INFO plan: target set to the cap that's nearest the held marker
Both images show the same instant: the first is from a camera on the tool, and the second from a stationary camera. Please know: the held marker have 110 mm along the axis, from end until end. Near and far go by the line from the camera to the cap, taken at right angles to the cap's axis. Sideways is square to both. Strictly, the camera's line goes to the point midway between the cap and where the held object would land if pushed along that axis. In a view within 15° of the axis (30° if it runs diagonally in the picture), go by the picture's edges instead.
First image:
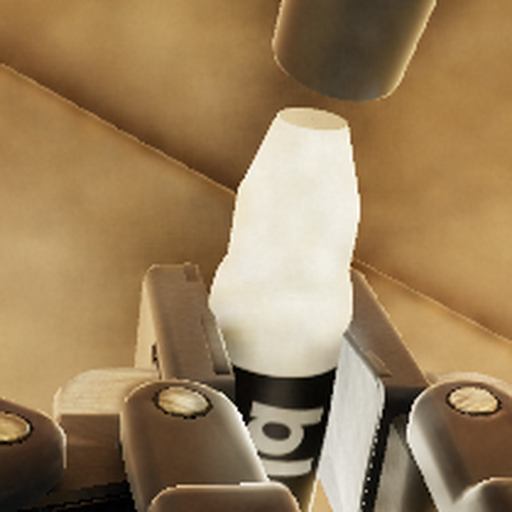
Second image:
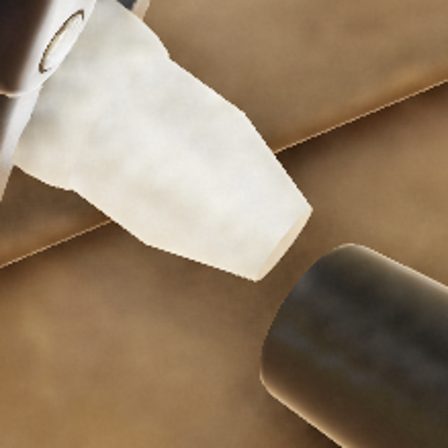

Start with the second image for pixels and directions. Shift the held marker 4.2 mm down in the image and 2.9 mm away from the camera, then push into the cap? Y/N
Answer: No. Tilt the held marker's back end 5 degrees down in the image and 17 degrees away from the camera, pivoting on its leading end. Then make that move, and slide it straight in.
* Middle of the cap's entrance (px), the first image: [335, 62]
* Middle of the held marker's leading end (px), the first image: [312, 119]
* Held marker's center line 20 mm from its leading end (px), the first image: [285, 278]
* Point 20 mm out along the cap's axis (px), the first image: [288, 197]
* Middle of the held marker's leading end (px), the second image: [284, 244]
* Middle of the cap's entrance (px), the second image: [314, 318]
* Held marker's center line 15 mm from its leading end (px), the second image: [150, 146]
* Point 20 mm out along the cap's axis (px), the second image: [143, 213]
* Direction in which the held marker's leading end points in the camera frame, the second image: [0.77, 0.61, -0.21]
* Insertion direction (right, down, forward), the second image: [0.70, 0.51, -0.49]
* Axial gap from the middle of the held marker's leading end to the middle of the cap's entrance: 5.1 mm
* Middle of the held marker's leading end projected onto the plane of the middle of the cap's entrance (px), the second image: [329, 272]
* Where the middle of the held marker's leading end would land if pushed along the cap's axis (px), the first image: [325, 82]
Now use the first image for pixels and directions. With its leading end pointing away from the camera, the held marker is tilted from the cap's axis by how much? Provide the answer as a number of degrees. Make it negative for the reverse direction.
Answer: 15
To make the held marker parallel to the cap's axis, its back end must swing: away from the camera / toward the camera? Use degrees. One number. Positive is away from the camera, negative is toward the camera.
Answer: 15
